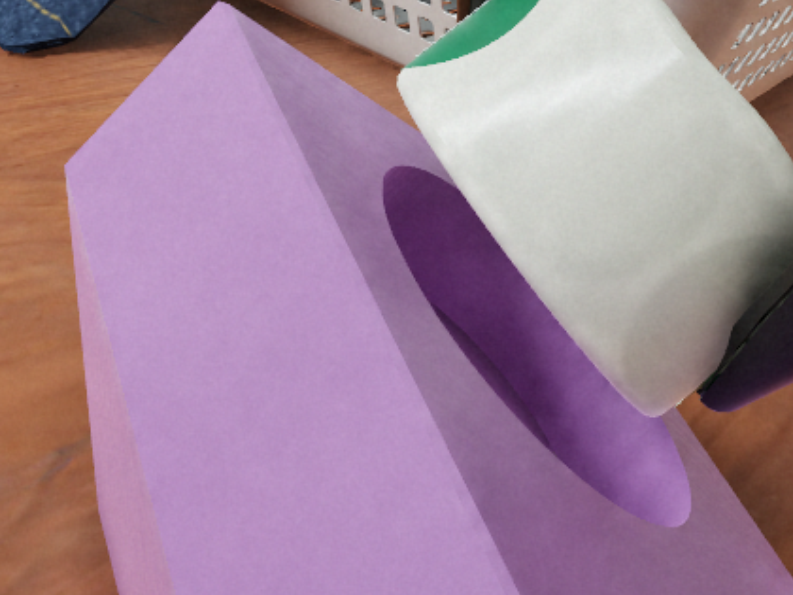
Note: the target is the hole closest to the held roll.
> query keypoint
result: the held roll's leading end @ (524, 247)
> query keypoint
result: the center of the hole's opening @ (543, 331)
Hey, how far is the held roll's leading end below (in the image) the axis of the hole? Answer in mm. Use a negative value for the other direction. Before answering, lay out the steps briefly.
Leading end at (524, 247), hole at (543, 331)
Gap along the axis ≈ 4.4 mm
Pushed straight in, it lands at (499, 269)
Its miss has a component of 76.7 px up in the image
Scale that way ≈ 7.91 px/mm
Offset = 76.7 / 7.91 = 9.7 mm
Answer: -9.7
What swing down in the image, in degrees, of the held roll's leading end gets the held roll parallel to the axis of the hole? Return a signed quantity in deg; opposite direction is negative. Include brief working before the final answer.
Leading end at (524, 247)
20 mm back along its center line: (650, 152)
If it were straight, that would be at (642, 142)
The difference has a component of 11.3 px down in the image
At about 8.01 px/mm, that's 11.3 / 8.01 = 1.4 mm
Its rear end leans asin(1.4 / 20) = 4° that way, so its leading end points up in the image
Answer: +4
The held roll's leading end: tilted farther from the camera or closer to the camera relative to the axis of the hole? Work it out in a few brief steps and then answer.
If it were straight, the held roll would be seen about 77° from end-on
It's seen about 86° from end-on
Its rear end leans 86 - 77 = 9° farther from the camera, so its leading end points closer to the camera
Answer: closer
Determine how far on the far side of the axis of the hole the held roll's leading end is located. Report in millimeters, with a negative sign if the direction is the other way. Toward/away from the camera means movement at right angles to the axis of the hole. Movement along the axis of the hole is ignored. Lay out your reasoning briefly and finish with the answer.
Leading end at (524, 247), hole at (543, 331)
Gap along the axis ≈ 4.4 mm
Pushed straight in, it lands at (499, 269)
Its miss has a component of 7.1 px farther from the camera
Scale that way ≈ 2.05 px/mm
Offset = 7.1 / 2.05 = 3.5 mm
Answer: +3.5
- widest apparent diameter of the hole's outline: 460 px
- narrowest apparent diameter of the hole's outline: 122 px
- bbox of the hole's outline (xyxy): [382, 165, 690, 525]
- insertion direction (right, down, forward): [-0.73, 0.65, 0.21]
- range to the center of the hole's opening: 11.3 cm
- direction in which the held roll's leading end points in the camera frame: [-0.80, 0.60, 0.07]
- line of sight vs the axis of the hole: 75 degrees
